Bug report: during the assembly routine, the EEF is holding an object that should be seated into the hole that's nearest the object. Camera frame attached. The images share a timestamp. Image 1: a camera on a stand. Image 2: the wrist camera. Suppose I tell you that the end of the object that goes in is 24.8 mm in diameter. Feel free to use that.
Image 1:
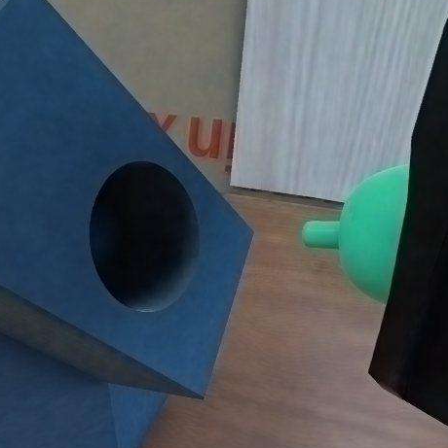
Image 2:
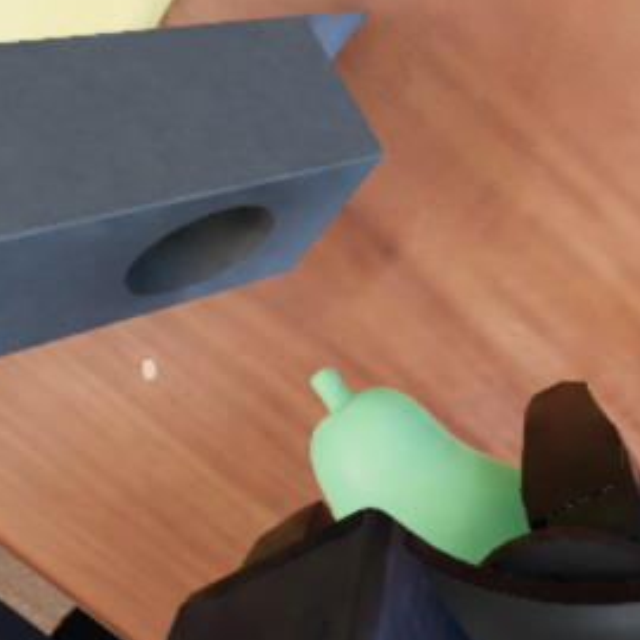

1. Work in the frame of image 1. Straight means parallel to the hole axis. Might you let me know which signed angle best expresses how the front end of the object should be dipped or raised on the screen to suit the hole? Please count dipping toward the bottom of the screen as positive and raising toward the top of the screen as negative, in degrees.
+5°
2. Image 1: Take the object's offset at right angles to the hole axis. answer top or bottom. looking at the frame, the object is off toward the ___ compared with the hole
bottom
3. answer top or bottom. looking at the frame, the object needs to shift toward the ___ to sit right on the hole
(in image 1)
top
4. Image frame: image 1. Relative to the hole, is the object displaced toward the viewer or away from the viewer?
Away from the viewer
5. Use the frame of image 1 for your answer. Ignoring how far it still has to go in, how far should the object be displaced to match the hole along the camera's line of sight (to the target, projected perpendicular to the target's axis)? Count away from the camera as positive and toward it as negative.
-7.3 mm
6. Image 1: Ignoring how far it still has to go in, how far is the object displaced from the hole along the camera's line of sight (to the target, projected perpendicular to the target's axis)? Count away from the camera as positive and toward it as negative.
+7.3 mm
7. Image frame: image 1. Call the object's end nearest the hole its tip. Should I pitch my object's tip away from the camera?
Yes.
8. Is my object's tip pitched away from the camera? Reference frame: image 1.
No.
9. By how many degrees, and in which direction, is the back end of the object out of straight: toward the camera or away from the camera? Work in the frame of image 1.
6°, away from the camera
